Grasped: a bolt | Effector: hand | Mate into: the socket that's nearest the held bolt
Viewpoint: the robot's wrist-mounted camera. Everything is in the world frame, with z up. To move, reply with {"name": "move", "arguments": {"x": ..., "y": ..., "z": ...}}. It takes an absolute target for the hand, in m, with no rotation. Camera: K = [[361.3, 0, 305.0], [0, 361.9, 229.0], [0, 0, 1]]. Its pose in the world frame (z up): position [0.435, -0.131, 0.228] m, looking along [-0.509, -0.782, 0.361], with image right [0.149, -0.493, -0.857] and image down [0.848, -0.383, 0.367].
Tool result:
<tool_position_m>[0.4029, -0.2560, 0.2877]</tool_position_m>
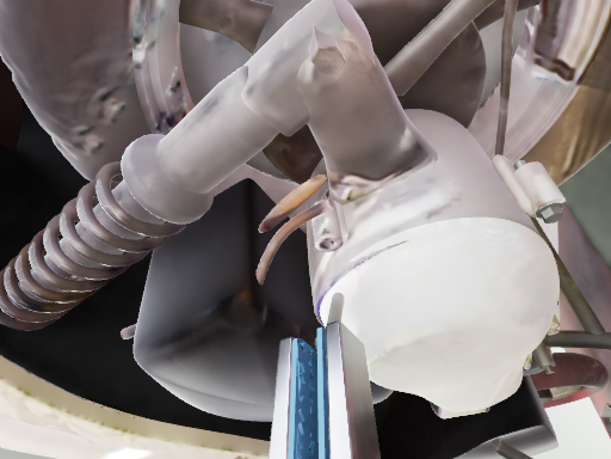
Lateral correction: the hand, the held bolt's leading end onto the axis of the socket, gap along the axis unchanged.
{"name": "move", "arguments": {"x": 0.4028, "y": -0.2552, "z": 0.2879}}
